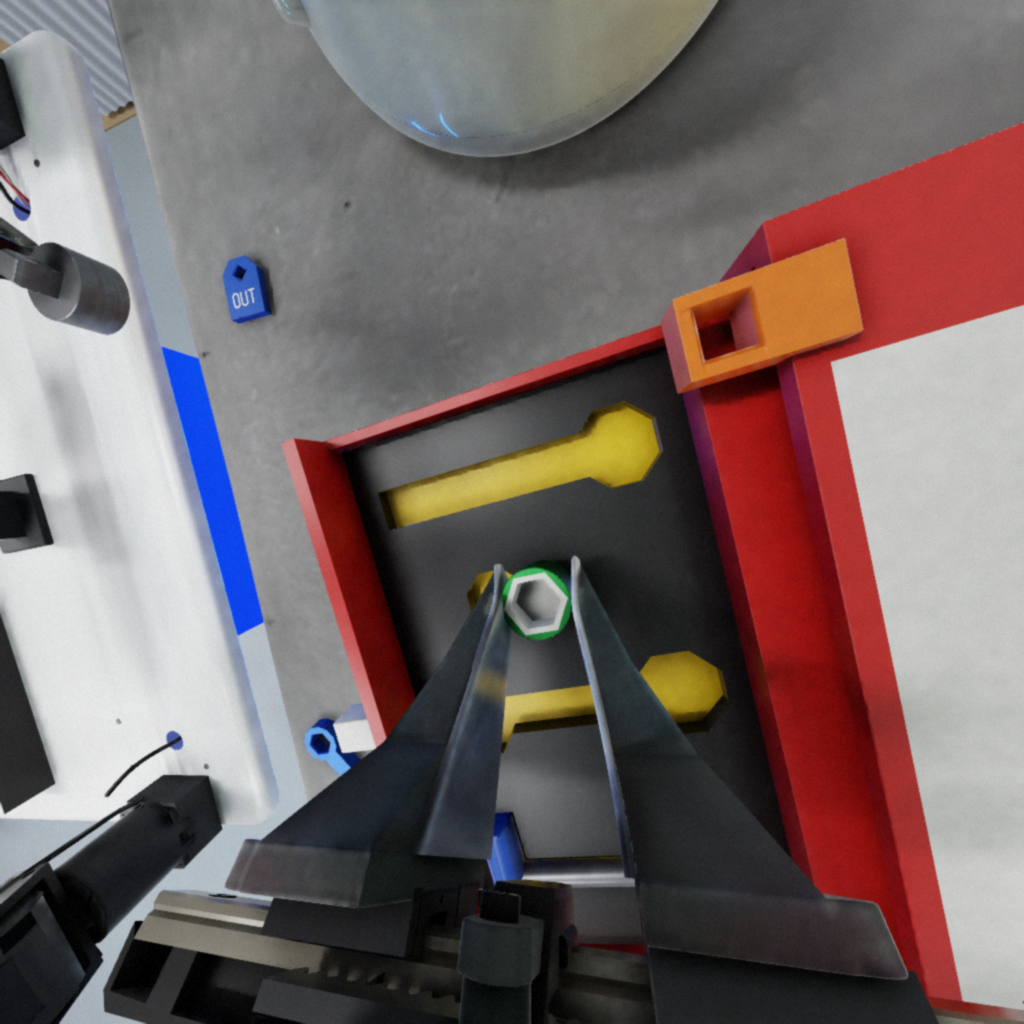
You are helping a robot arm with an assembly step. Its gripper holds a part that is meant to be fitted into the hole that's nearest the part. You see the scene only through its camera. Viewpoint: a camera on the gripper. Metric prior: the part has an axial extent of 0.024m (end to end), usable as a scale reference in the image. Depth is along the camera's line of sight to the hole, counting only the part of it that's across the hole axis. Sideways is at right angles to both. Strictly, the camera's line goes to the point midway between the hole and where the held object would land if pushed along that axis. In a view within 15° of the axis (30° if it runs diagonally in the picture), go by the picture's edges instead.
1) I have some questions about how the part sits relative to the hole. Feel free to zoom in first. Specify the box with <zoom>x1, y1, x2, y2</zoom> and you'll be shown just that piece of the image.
<zoom>410, 440, 730, 760</zoom>
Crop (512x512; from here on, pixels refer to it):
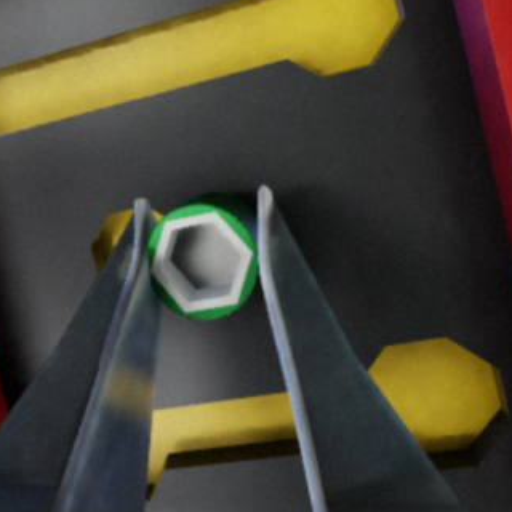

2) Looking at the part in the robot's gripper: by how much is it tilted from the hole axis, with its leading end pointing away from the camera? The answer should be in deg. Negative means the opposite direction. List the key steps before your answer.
Leading end at (215, 239)
20 mm back along its center line: (203, 257)
If it were straight, that would be at (206, 273)
The difference has a component of 12.1 px toward the camera
At about 4.78 px/mm, that's 12.1 / 4.78 = 2.5 mm
Its back end leans asin(2.5 / 20) = 7° that way, so its leading end points away from the camera
Final answer: 7

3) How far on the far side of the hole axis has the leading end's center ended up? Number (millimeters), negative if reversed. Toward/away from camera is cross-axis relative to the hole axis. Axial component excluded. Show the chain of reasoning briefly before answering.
Leading end at (215, 239), hole at (140, 256)
Gap along the axis ≈ 3.6 mm
Pushed straight in, it lands at (217, 234)
Its miss has a component of 54.4 px toward the camera
Scale that way ≈ 3.88 px/mm
Offset = 54.4 / 3.88 = 14.0 mm
Final answer: -14.0

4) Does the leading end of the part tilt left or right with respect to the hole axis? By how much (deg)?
Right, 5°
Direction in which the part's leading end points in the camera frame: [0.22, 0.04, 0.98]
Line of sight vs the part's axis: 13°
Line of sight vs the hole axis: 25°
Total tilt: 9°
